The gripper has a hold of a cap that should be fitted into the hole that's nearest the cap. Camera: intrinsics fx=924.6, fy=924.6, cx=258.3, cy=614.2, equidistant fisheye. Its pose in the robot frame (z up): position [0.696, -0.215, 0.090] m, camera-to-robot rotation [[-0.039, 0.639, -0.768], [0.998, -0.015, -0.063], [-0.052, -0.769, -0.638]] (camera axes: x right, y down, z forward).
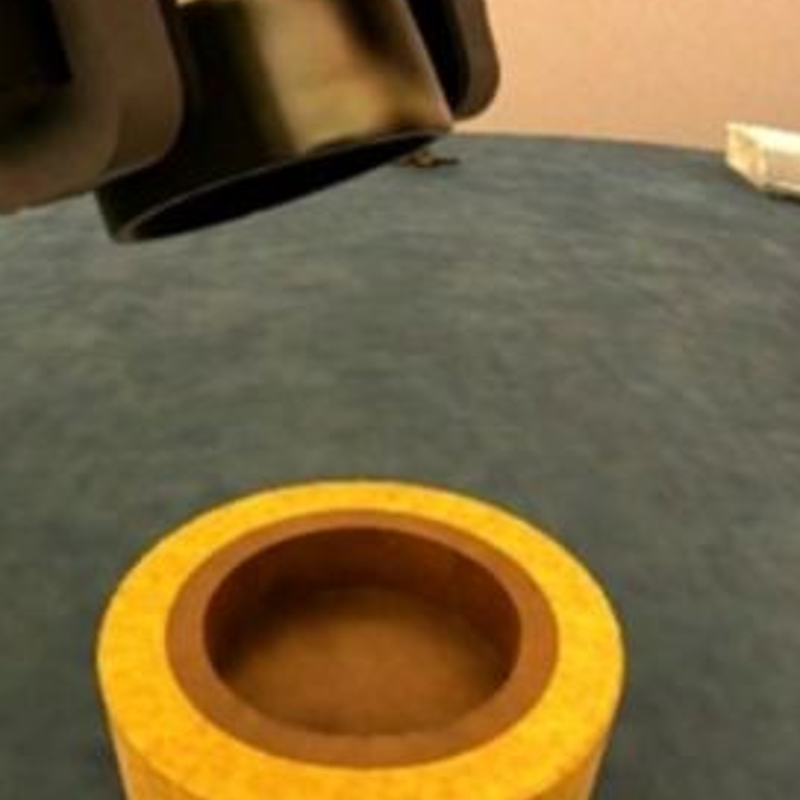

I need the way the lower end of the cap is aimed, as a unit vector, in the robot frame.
[0.32, 0.32, -0.89]
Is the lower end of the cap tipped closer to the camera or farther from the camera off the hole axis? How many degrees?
closer, 19 deg
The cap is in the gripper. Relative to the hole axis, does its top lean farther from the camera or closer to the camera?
farther
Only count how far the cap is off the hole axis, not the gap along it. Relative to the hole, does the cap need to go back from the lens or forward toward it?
Forward toward the lens, 7 mm.
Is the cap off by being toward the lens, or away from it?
Away from the lens, 7 mm.
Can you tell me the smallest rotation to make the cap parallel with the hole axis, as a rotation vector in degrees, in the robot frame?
[-19, 19, 0]
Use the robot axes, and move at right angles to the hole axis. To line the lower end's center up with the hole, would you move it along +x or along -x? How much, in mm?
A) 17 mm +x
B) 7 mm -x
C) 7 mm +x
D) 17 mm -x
C
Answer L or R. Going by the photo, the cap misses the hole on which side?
L
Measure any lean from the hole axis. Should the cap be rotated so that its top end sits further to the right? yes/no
yes
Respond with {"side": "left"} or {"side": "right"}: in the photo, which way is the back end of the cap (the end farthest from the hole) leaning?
{"side": "left"}
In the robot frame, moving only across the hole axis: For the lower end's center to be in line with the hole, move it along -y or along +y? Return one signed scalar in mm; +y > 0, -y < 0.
+6
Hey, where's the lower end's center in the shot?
(285, 192)
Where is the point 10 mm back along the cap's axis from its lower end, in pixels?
(242, 85)
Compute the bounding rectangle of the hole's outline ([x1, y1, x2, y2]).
[202, 526, 522, 736]
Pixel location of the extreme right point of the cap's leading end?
(456, 135)
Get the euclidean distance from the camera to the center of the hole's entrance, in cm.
9.2 cm
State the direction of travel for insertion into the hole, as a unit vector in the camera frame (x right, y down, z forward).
[0.05, 0.77, 0.64]
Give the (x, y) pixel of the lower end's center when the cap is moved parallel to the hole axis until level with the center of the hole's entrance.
(299, 578)
